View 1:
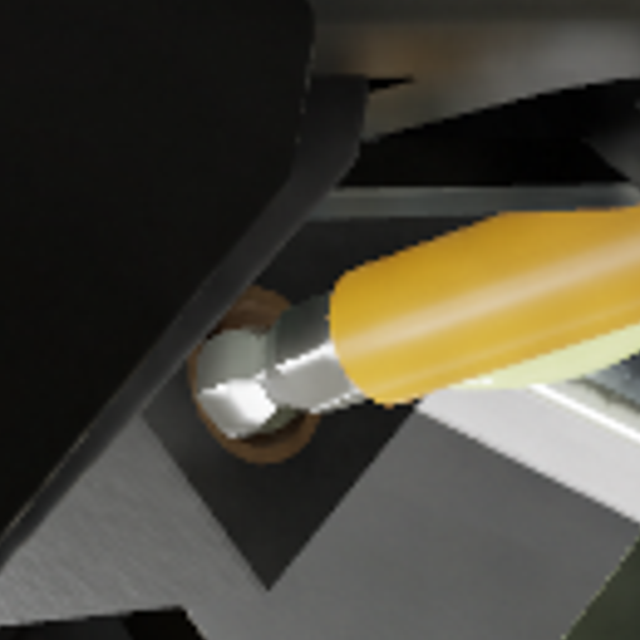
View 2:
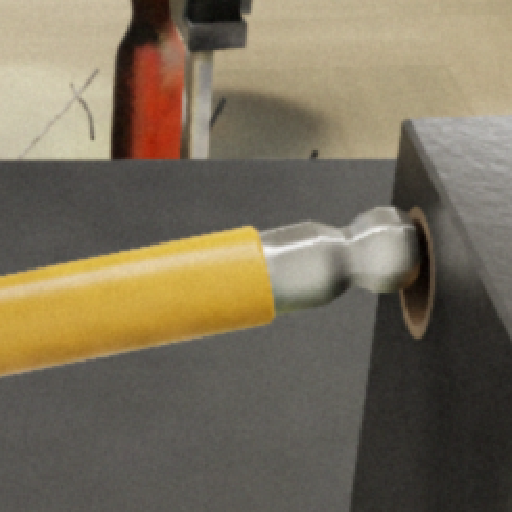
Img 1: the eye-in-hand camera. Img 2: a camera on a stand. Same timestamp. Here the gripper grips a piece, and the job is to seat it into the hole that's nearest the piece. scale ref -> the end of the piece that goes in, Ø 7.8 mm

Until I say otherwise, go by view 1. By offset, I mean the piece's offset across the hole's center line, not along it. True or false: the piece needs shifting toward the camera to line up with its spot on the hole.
False
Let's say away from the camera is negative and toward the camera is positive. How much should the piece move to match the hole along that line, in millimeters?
-3.7 mm
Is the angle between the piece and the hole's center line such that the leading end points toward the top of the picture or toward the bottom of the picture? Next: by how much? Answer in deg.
6.5° down
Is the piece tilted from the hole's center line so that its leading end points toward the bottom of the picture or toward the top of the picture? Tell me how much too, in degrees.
6.5° down
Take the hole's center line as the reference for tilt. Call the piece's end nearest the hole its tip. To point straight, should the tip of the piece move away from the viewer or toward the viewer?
away
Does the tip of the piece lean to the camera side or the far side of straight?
It leans to the camera side, by 8.8°.
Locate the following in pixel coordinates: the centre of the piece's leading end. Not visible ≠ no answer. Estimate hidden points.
[221, 390]
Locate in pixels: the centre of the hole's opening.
[258, 374]
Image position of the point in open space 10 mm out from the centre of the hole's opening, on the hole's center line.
[374, 351]
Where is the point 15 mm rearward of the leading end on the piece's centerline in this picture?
[420, 319]
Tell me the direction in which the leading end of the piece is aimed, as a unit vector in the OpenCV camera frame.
[-0.74, 0.28, 0.61]
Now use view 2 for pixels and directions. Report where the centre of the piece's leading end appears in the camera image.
[414, 243]
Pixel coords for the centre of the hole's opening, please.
[415, 272]
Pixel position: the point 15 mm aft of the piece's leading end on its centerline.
[218, 283]
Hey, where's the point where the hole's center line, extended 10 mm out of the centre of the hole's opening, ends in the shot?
[287, 276]
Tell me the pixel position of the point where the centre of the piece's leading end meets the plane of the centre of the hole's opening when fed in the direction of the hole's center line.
[426, 243]
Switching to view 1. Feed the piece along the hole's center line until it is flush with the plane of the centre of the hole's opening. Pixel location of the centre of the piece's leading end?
[211, 392]
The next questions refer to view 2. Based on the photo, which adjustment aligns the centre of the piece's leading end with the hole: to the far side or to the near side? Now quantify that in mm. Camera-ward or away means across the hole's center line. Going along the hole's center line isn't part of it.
3.1 mm to the far side
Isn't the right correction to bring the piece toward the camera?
No
